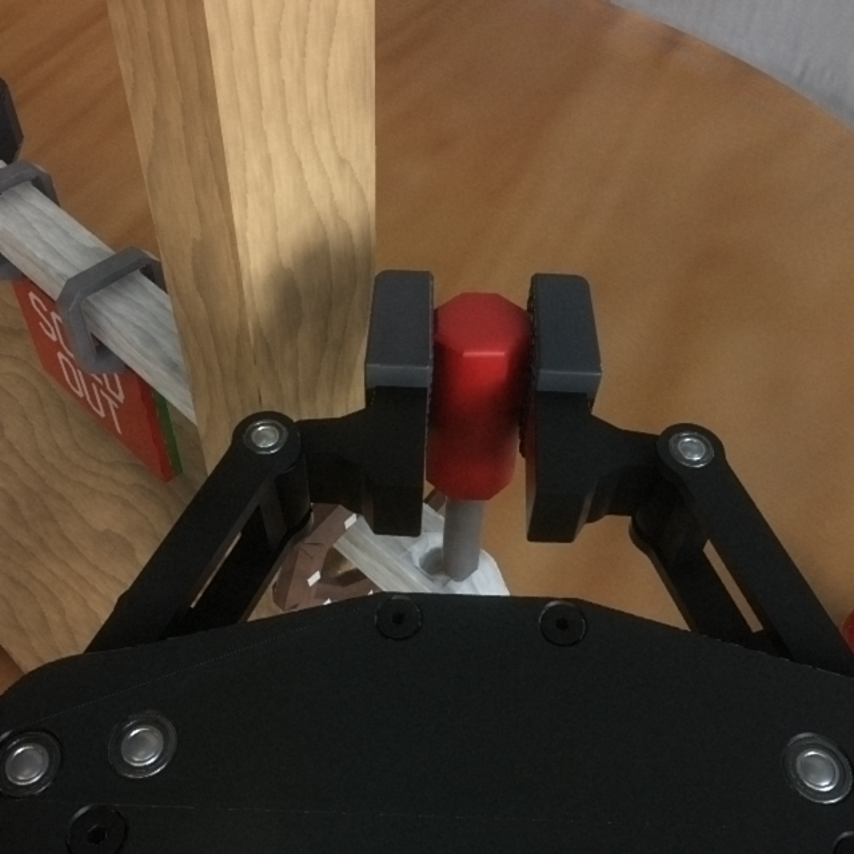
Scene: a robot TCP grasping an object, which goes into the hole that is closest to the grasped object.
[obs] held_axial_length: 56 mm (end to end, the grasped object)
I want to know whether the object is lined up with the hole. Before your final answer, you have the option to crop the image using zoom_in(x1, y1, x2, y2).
zoom_in(360, 410, 640, 690)
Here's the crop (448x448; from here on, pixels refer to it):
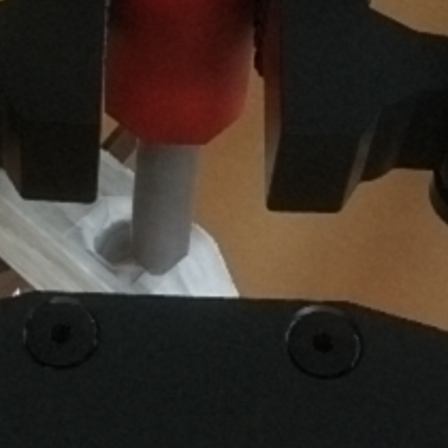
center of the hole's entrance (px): (126, 233)
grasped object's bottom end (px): (156, 267)
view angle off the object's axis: 36 degrees
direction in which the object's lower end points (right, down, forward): [-0.03, 0.70, 0.71]
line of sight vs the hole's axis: 33 degrees
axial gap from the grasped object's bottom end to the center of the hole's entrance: 2.5 mm
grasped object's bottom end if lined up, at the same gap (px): (127, 221)
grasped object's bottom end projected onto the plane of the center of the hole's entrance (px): (155, 279)
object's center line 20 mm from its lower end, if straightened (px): (169, 157)
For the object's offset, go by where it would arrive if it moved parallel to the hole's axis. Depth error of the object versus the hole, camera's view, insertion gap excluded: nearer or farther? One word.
nearer
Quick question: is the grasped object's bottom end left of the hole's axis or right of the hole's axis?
right
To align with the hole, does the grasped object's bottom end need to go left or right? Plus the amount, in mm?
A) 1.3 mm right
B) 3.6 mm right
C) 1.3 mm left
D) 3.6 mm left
D
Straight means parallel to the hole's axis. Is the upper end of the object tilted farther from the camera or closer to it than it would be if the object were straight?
farther
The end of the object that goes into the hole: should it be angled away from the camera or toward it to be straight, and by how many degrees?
Away from the camera, 4°
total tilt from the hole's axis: 4 degrees
